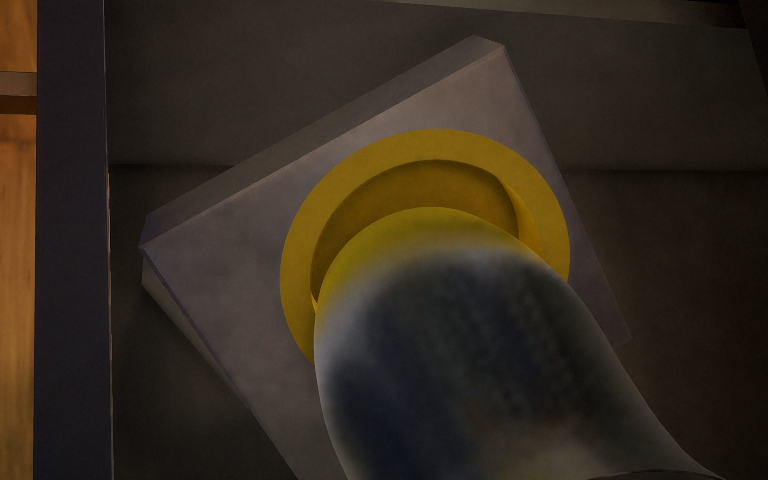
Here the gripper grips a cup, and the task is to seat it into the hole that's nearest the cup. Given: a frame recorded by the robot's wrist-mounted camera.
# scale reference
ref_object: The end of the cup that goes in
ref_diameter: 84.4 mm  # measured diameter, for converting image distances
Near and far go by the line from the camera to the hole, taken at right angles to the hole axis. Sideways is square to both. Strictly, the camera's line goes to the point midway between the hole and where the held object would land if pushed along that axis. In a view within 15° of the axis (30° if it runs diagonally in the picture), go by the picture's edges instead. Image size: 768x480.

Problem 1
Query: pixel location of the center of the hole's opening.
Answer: (428, 275)
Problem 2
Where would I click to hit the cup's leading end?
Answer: (424, 310)
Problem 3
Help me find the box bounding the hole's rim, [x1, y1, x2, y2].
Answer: [310, 159, 541, 381]
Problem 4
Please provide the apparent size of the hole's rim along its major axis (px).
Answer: 238 px
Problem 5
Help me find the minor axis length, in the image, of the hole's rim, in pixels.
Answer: 214 px
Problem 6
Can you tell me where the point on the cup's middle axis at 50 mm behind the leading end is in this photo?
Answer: (459, 375)
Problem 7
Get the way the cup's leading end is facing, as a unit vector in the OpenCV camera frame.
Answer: [-0.17, -0.32, 0.93]
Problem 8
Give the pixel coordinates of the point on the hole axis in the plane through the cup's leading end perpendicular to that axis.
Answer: (430, 277)
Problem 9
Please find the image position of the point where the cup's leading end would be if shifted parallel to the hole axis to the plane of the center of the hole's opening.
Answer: (423, 308)
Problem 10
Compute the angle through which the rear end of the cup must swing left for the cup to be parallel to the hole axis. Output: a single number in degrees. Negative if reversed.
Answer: 0
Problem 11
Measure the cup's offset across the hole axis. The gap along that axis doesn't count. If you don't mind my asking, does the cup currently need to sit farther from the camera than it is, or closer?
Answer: closer
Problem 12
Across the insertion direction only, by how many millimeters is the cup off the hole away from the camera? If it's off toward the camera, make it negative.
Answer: +10 mm
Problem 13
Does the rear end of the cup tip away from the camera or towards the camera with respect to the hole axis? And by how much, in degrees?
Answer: towards, 1 deg
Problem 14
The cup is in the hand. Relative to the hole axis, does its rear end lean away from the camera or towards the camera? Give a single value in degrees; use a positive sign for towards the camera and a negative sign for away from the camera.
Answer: 1
